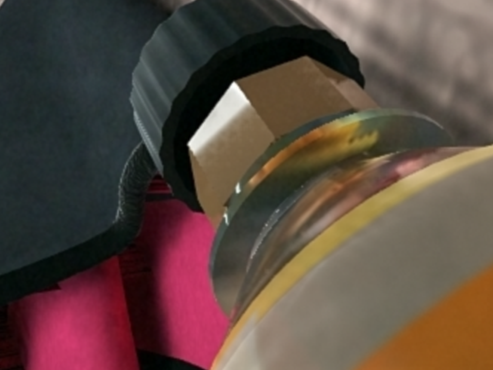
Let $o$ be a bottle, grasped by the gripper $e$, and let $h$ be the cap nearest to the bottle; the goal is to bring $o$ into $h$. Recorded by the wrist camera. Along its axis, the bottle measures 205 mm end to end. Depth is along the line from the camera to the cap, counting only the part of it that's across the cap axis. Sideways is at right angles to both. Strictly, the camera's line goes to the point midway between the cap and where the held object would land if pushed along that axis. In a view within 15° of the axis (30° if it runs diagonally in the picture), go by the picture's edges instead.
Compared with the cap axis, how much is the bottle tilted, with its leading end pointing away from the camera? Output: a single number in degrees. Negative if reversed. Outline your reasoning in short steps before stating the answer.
If it were straight, the bottle would be seen about 46° from end-on
It's seen about 48° from end-on
Its rear end leans 48 - 46 = 2° away from the camera, so its leading end points towards the camera
=> -2
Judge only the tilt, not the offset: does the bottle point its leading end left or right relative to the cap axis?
right
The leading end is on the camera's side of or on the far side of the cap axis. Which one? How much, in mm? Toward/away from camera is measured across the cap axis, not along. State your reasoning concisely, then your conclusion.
Leading end at [276, 139], cap at [268, 126]
Gap along the axis ≈ 2.7 mm
Pushed straight in, it lands at [268, 128]
Its miss has a component of 1.0 px away from the camera
Scale that way ≈ 5.22 px/mm
Offset = 1.0 / 5.22 = 0.2 mm
=> 0.2 mm to the far side
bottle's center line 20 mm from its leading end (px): [355, 247]
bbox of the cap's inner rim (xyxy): [174, 38, 354, 208]
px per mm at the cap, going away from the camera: 5.2
